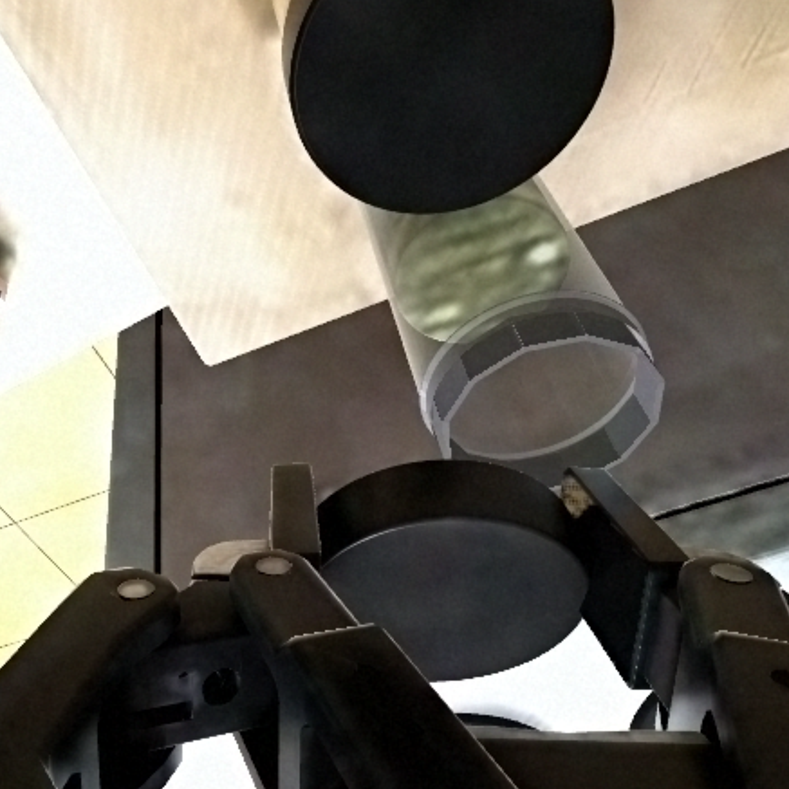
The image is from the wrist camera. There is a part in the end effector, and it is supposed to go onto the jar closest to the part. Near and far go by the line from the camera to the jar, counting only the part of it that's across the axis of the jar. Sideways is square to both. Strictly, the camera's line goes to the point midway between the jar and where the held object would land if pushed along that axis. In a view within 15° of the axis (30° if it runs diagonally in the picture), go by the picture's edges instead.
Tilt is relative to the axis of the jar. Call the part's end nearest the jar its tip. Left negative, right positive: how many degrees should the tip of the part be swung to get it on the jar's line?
-5°

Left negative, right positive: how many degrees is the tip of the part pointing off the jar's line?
5°

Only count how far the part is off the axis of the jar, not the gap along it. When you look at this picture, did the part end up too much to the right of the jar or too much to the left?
left

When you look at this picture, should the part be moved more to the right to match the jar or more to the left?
right

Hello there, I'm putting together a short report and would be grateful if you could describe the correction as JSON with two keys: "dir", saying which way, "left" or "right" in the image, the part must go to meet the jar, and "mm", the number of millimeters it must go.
{"dir": "right", "mm": 29}
